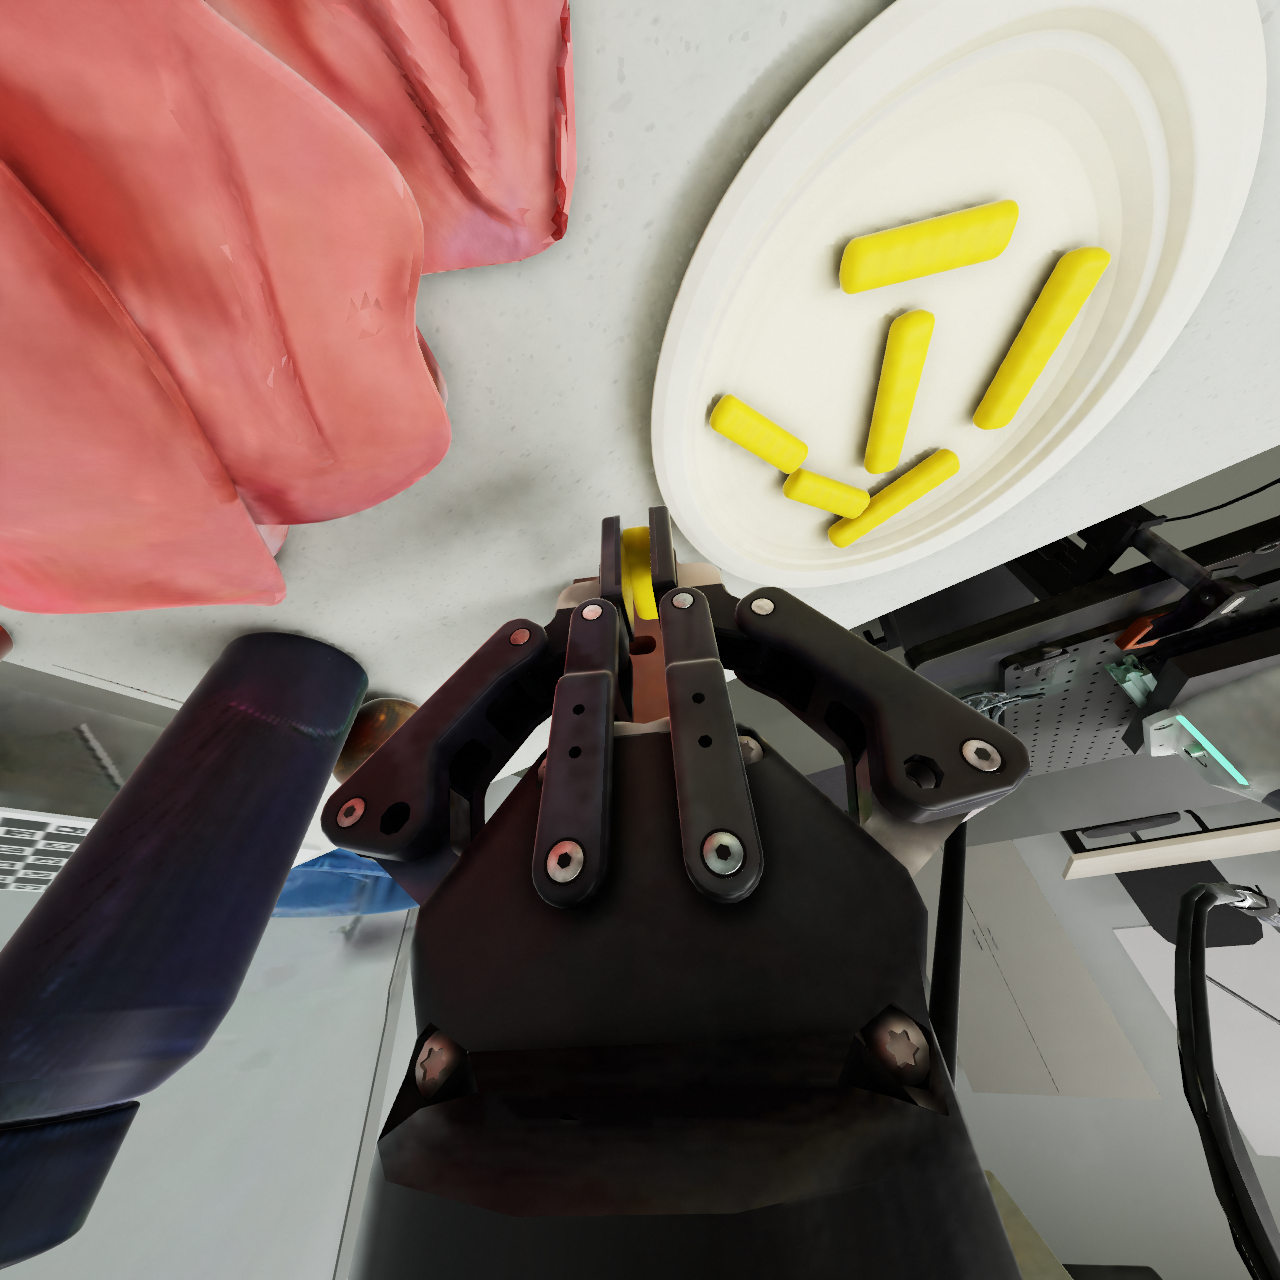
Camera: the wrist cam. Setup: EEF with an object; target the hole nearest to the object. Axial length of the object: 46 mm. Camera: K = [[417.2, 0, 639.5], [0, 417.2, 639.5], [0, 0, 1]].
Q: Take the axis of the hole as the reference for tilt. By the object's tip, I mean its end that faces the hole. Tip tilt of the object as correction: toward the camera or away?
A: As correction, the tip should be tilted 8.5° toward the camera.
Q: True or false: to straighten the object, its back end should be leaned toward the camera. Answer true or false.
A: false
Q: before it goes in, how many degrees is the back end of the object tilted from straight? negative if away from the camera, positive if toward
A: +8.5°
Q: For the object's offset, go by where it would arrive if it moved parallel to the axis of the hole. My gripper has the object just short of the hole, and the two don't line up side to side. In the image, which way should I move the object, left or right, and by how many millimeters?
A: Left, 7.7 mm
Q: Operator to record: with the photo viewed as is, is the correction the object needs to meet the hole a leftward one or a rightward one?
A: Leftward
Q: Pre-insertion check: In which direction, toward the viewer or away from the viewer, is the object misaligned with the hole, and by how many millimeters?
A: Away from the viewer, 1.7 mm
